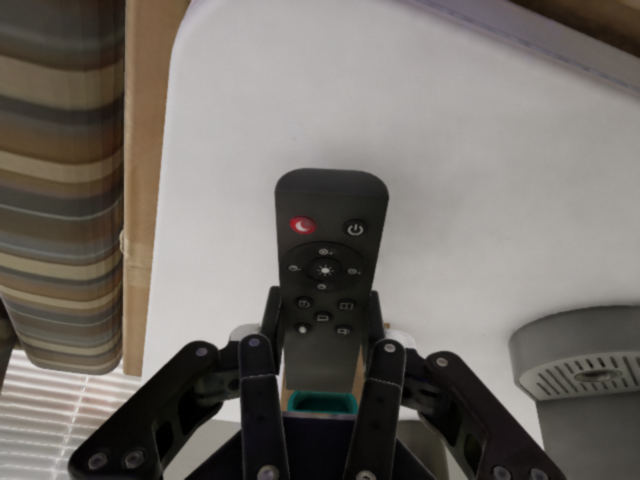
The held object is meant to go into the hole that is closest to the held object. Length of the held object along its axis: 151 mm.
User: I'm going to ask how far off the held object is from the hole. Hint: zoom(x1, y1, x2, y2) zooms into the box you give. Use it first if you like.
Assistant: zoom(210, 190, 460, 440)
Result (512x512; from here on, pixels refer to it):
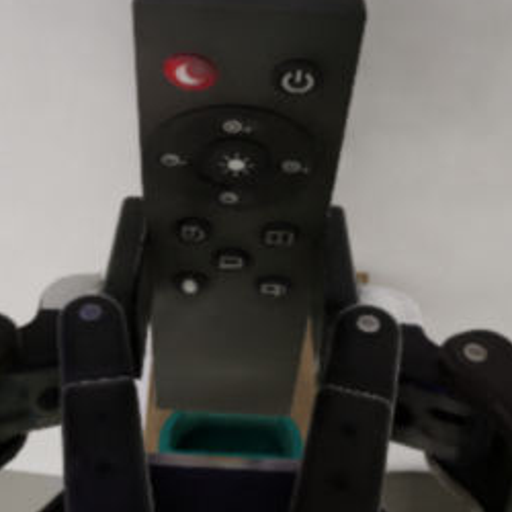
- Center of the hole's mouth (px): (231, 428)
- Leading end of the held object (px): (223, 391)
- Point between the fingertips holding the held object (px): (232, 231)
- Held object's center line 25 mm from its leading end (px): (226, 348)
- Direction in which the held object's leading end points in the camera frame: [-0.03, 0.68, 0.73]
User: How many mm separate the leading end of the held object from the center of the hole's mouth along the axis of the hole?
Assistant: Hard to tell from nearly end-on: roughly 20 to 51 mm. A look from the side would settle it.
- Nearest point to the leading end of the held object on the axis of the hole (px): (234, 397)
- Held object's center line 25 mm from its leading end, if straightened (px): (225, 363)
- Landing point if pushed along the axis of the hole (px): (222, 423)
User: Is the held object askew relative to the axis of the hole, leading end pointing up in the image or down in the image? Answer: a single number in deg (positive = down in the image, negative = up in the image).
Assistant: +9
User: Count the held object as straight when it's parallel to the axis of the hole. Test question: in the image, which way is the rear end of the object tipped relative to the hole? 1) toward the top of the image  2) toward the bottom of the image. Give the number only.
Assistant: 1
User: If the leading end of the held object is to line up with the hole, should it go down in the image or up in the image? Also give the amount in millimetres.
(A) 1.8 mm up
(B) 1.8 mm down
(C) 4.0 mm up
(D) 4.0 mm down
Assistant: B
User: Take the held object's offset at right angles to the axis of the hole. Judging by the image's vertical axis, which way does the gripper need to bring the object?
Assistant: Down
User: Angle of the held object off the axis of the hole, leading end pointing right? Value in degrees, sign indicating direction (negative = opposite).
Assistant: -1
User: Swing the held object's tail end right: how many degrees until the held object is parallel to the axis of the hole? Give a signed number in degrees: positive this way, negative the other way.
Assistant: -1
